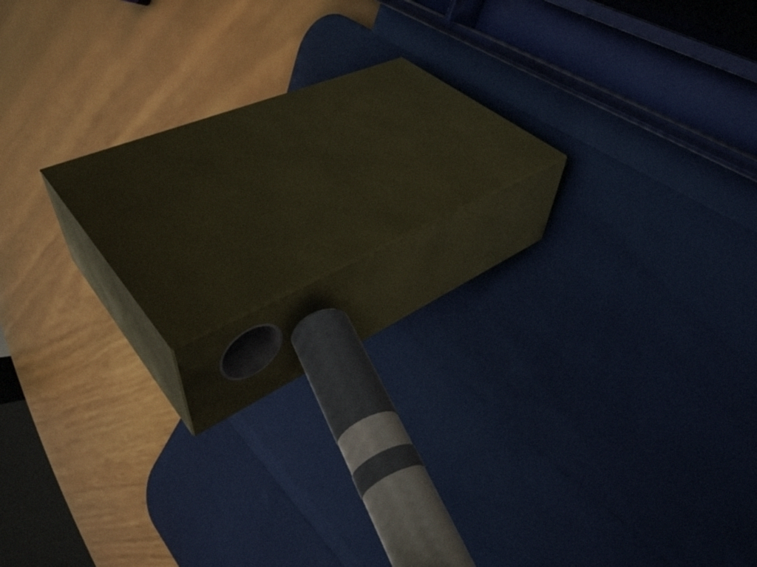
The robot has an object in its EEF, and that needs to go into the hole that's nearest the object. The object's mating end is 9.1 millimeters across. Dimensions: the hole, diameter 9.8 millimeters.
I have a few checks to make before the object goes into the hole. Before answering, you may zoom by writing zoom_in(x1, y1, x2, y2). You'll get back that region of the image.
zoom_in(160, 210, 480, 530)
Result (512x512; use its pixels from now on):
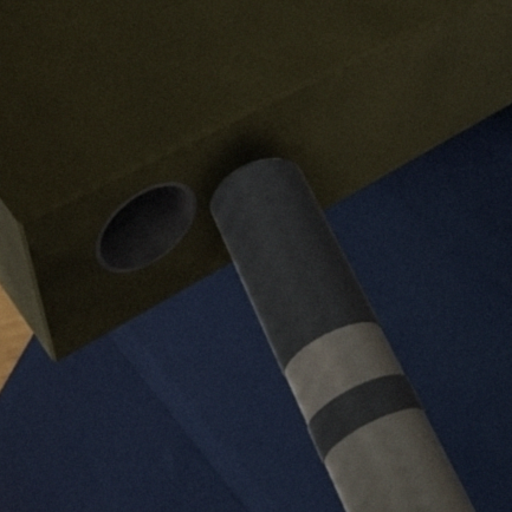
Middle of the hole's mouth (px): (147, 228)
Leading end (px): (253, 185)
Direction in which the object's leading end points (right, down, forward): [-0.42, -0.74, 0.53]
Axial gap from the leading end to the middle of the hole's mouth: 3.5 mm
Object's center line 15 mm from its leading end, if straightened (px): (355, 291)
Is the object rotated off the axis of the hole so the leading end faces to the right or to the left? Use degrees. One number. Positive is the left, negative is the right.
-15
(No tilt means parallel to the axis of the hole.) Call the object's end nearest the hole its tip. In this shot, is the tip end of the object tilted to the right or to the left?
It's tilted to the right.
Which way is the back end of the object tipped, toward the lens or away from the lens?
Away from the lens
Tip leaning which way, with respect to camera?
Toward the camera.
